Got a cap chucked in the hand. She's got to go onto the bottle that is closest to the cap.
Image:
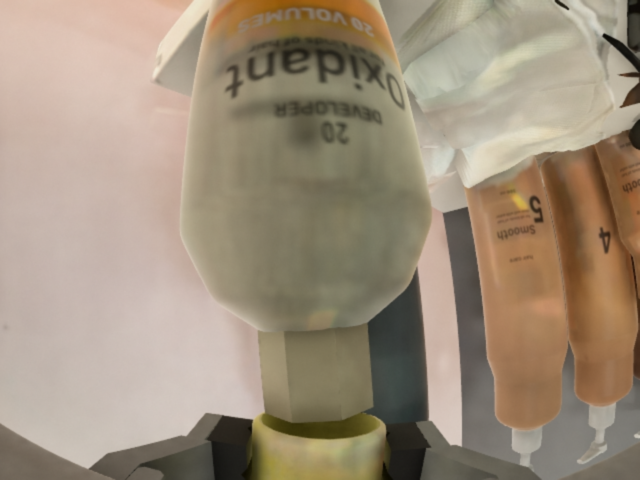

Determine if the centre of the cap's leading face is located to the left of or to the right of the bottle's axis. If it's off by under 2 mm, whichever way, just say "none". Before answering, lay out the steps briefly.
Leading end at (319, 420), bottle at (319, 405)
Gap along the axis ≈ 3.8 mm
Pushed straight on, it lands at (318, 407)
Its miss has a component of 1.6 px to the left
Scale that way ≈ 3.94 px/mm
Offset = 1.6 / 3.94 = 0.4 mm
=> none

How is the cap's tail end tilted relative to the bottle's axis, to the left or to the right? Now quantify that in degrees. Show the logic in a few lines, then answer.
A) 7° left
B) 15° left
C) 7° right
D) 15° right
Leading end at (319, 420)
10 mm back along its center line: (317, 455)
If it were straight, that would be at (322, 454)
The difference has a component of 5.0 px to the left
At about 3.88 px/mm, that's 5.0 / 3.88 = 1.3 mm
Its tail end leans asin(1.3 / 10) = 7° that way, so its leading end points to the right
=> A

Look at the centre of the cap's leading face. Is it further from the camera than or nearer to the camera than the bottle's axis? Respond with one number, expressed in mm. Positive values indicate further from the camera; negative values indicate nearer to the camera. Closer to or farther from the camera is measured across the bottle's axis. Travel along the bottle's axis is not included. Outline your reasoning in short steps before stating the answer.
Leading end at (319, 420), bottle at (319, 405)
Gap along the axis ≈ 3.8 mm
Pushed straight on, it lands at (318, 407)
Its miss has a component of 1.8 px nearer to the camera
Scale that way ≈ 1.1 px/mm
Offset = 1.8 / 1.1 = 1.6 mm
=> -1.6

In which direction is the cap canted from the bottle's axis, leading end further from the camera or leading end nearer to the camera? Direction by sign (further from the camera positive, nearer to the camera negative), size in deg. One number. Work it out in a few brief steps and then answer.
Leading end at (319, 420)
10 mm back along its center line: (317, 455)
If it were straight, that would be at (322, 454)
The difference has a component of 0.9 px nearer to the camera
At about 1.55 px/mm, that's 0.9 / 1.55 = 0.6 mm
Its tail end leans asin(0.6 / 10) = 3° that way, so its leading end points further from the camera
=> +3
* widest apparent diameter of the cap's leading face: 134 px
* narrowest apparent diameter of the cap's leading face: 36 px
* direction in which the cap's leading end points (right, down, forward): [0.05, -0.96, 0.28]
